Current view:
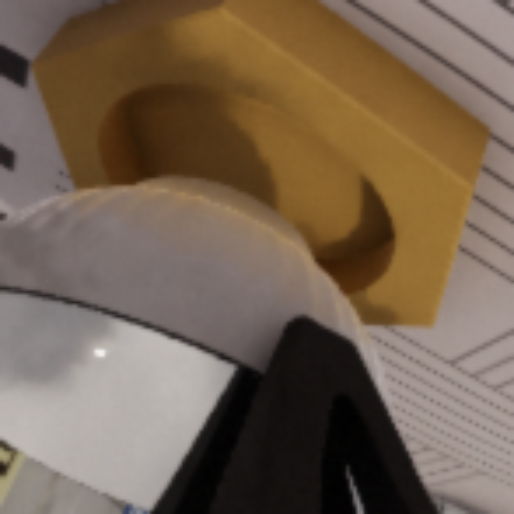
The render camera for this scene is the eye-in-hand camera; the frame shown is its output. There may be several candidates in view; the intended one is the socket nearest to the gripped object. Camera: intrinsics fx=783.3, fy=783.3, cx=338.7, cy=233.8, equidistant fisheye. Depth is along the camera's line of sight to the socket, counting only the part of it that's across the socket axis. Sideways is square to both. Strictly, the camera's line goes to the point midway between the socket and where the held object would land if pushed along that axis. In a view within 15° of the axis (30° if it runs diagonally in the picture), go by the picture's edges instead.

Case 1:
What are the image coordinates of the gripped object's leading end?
(212,249)

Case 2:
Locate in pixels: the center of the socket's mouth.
(239,204)

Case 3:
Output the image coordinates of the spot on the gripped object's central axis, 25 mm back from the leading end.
(180,330)

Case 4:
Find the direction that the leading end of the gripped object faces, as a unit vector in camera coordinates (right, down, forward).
[0.22, -0.76, 0.60]

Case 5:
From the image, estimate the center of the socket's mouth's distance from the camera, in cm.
20.3 cm

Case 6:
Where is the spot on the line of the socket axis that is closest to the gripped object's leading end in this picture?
(220,242)

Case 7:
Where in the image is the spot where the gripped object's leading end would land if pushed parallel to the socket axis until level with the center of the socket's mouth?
(232,212)

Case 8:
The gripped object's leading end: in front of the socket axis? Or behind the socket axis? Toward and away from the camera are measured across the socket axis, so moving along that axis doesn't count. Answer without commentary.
behind

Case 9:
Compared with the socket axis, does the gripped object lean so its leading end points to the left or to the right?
left

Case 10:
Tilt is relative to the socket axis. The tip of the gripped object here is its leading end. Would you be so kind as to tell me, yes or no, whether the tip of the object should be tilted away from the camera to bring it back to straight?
No
